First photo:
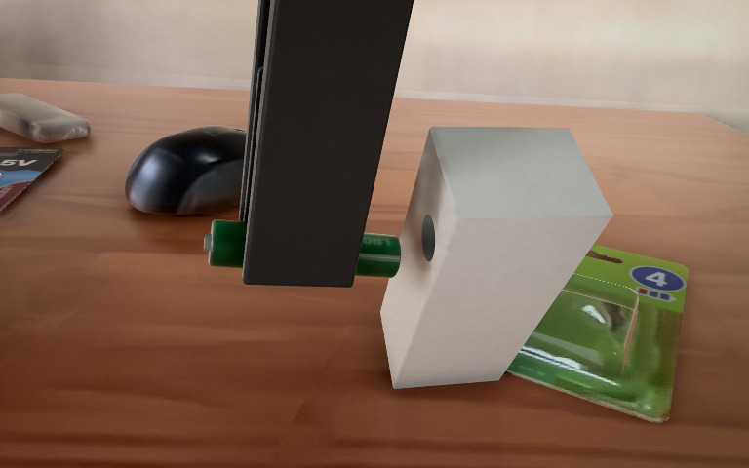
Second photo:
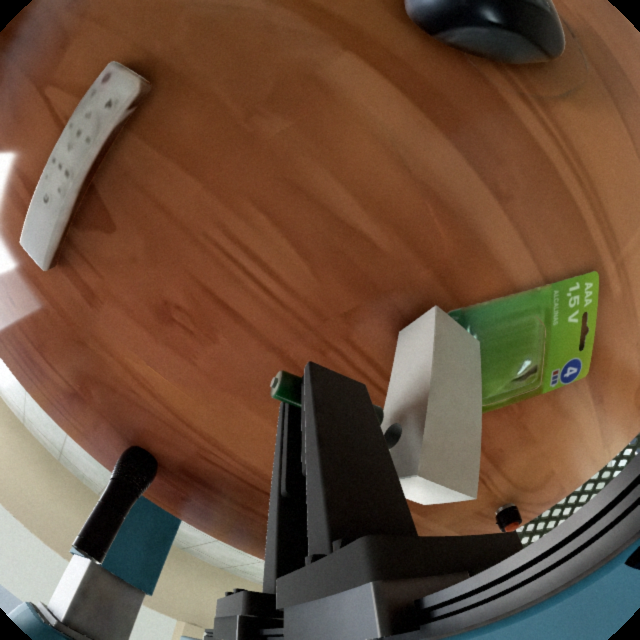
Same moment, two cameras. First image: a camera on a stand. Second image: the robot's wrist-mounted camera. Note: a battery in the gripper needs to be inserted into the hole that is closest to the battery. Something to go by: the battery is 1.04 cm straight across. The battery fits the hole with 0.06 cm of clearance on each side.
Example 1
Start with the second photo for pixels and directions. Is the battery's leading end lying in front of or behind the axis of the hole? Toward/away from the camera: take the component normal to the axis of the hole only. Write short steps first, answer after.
The second photo: leading end at x=376, y=419, hole at x=391, y=436
The first photo: leading end at x=394, y=256, hole at x=428, y=237
Let g be the gap along the axis, d the offset away from the second photo's camera, and s the offset downward in the second photo
s ≈ -3.1 mm
In the second photo it looks 8.8 mm out along the axis: 0.83 g + 0.55 d + 0.01 s = 8.8
In the first photo it looks 4.3 mm across the axis (down is positive): 0.99 d - 0.13 s = 4.3
Solving: g = 8.0 mm, d = 3.9 mm
Final answer: behind

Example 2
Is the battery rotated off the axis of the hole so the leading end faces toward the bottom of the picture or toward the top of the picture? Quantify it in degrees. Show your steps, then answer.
Leading end at x=376, y=419
30 mm back along its center line: x=309, y=396
If it were straight, that would be at x=313, y=383
The difference has a component of 12.9 px toward the bottom of the picture
At about 2.76 px/mm, that's 12.9 / 2.76 = 4.7 mm
Its back end leans asin(4.7 / 30) = 9° that way, so its leading end points toward the top of the picture
Final answer: up, 9°

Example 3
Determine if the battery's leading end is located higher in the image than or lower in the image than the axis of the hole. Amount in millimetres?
higher, 3.1 mm

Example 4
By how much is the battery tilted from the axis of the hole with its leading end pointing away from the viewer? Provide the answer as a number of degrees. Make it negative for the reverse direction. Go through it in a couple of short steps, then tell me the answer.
If it were straight, the battery would be seen about 60° from end-on
It's seen about 56° from end-on
Its back end leans 60 - 56 = 4° toward the viewer, so its leading end points away from the viewer
Final answer: +4
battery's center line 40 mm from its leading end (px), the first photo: x=225, y=243
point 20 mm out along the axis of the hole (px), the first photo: x=346, y=240
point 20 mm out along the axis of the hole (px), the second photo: x=352, y=414
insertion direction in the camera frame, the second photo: [0.82, 0.54, 0.18]
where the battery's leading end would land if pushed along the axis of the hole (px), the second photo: x=390, y=426
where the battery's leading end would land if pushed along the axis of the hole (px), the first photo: x=425, y=255
